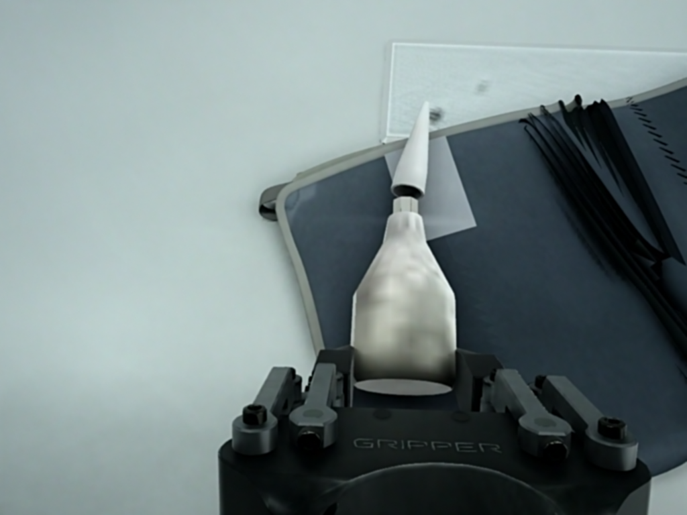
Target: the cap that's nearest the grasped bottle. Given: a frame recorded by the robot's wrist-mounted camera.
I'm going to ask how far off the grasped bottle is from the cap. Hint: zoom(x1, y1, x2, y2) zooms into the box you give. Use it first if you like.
zoom(320, 150, 460, 290)
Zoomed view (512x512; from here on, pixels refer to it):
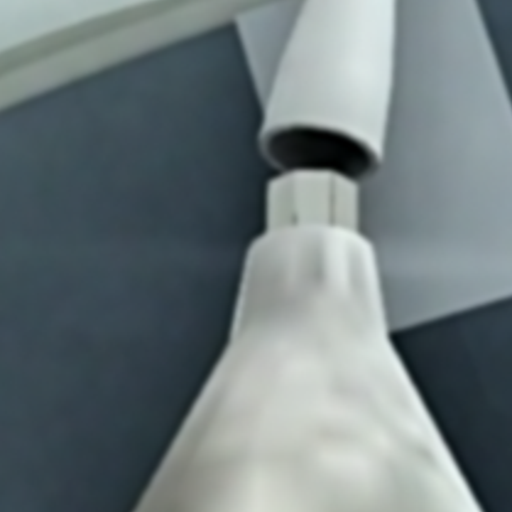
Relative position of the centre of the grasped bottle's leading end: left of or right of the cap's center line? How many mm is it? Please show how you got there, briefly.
Leading end at [311, 191], cap at [318, 154]
Gap along the axis ≈ 5.0 mm
Pushed straight in, it lands at [319, 157]
Its miss has a component of 1.3 px right
Scale that way ≈ 7.83 px/mm
Offset = 1.3 / 7.83 = 0.2 mm
Final answer: 0.2 mm right
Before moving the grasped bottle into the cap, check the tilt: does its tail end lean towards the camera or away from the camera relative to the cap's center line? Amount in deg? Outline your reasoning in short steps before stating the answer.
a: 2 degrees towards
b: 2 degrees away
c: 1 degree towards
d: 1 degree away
If it were straight, the grasped bottle would be seen about 63° from end-on
It's seen about 61° from end-on
Its tail end leans 63 - 61 = 2° towards the camera, so its leading end points away from the camera
Final answer: a
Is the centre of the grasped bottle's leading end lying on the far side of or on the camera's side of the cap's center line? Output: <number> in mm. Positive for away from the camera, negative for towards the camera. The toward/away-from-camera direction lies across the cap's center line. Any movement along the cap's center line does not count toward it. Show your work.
Leading end at [311, 191], cap at [318, 154]
Gap along the axis ≈ 5.0 mm
Pushed straight in, it lands at [319, 157]
Its miss has a component of 2.6 px away from the camera
Scale that way ≈ 3.68 px/mm
Offset = 2.6 / 3.68 = 0.7 mm
Final answer: +0.7
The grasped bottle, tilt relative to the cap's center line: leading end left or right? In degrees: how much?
10 degrees left
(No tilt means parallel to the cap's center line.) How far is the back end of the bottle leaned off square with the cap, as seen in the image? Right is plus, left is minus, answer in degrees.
10°
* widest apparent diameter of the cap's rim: 104 px
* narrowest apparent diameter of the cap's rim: 49 px
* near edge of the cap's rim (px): [323, 129]
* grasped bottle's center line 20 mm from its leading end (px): [309, 335]
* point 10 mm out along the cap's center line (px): [303, 224]
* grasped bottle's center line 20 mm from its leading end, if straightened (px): [281, 334]
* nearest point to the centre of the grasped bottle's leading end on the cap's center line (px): [311, 189]
